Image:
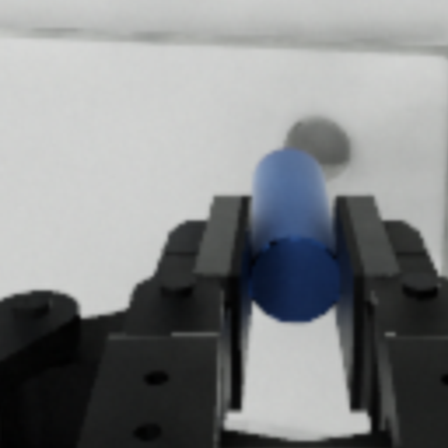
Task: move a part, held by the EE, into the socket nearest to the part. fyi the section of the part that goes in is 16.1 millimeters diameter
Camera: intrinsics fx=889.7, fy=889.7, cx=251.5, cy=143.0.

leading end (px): (288, 181)
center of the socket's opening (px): (317, 149)
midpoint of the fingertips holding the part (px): (294, 261)
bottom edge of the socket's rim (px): (316, 182)
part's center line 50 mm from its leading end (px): (291, 281)
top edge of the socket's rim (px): (317, 116)
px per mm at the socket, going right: 4.0
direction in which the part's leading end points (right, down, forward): [0.03, -0.29, 0.96]
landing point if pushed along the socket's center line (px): (315, 148)
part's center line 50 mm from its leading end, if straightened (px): (213, 272)

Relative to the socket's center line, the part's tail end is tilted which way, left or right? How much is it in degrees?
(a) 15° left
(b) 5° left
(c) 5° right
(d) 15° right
d

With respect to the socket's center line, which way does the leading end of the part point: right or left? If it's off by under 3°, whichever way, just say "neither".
left

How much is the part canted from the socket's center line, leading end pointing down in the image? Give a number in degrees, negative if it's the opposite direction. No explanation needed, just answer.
-1

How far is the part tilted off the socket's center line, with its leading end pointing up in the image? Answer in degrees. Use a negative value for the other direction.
+1
